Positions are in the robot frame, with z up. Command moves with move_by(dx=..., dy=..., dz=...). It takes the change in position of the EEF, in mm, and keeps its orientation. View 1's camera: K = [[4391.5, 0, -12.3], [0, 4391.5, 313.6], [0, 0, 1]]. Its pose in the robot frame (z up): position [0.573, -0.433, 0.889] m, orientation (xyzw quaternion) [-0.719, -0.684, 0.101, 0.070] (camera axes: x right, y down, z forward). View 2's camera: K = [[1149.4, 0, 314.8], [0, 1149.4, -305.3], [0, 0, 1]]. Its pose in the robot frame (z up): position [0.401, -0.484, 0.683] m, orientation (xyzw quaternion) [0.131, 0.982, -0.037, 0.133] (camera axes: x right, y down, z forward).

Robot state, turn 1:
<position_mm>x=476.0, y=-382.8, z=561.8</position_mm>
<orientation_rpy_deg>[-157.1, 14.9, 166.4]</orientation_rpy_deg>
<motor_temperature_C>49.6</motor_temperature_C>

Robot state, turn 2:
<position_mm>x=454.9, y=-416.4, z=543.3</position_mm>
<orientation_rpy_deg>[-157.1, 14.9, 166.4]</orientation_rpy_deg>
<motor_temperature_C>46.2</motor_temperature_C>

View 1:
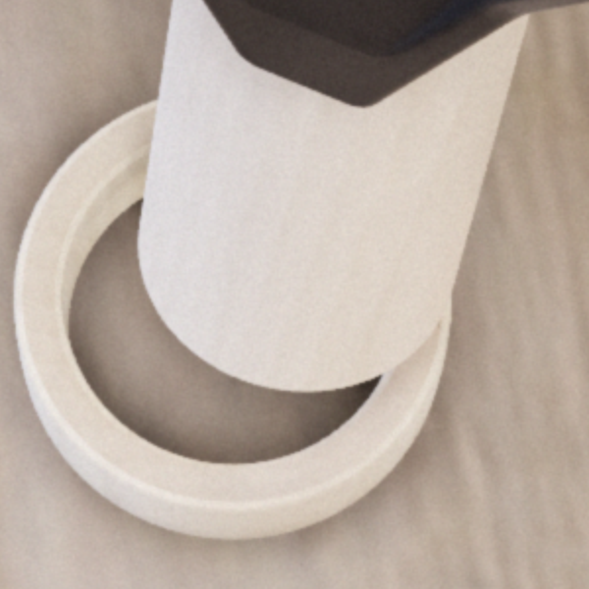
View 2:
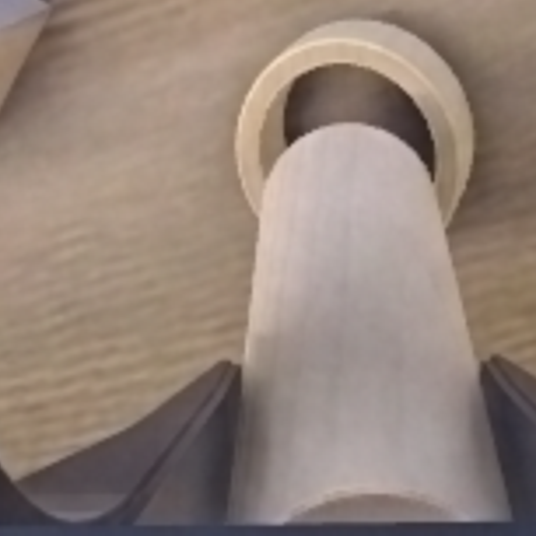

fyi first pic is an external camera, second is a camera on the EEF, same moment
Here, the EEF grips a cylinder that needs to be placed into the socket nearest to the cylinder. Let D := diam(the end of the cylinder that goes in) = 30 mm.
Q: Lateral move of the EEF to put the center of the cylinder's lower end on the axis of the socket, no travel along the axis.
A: move_by(dx=1.6, dy=-6.2, dz=0.0)

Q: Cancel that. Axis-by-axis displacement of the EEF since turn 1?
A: x=-21.1, y=-33.6, z=-18.5
